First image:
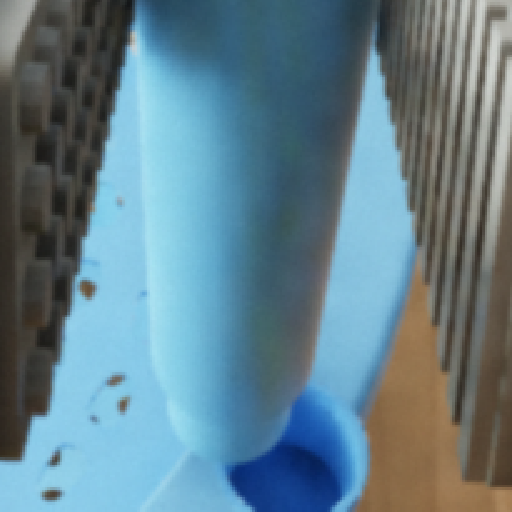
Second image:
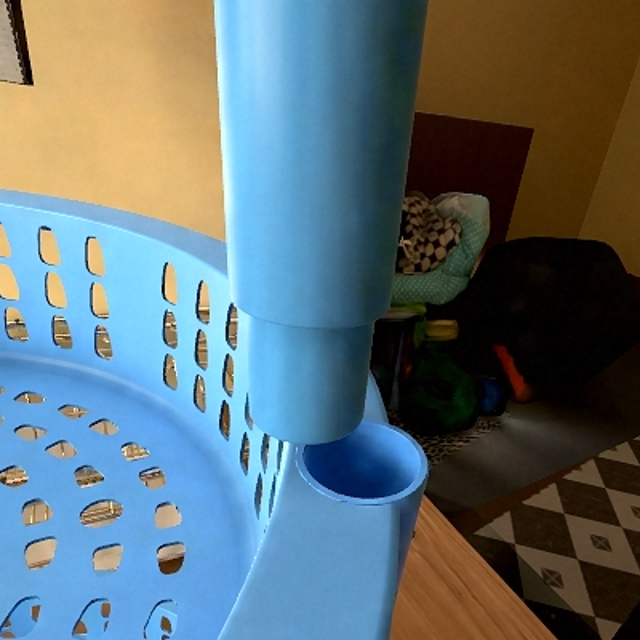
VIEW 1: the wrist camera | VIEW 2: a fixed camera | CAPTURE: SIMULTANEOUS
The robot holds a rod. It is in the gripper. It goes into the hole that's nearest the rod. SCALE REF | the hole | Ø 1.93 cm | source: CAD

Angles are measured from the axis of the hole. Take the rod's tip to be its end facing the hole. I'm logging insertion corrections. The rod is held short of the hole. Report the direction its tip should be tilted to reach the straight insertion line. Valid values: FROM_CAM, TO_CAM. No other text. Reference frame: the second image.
FROM_CAM

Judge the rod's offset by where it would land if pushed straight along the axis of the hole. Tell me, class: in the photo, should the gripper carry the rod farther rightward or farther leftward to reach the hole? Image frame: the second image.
It should carry it farther rightward.

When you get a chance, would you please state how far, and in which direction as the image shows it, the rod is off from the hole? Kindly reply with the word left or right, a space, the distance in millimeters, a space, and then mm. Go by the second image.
left 9.5 mm

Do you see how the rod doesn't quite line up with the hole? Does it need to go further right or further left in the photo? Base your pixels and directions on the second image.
It needs to go further right.

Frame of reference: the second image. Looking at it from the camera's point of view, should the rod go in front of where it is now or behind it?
behind
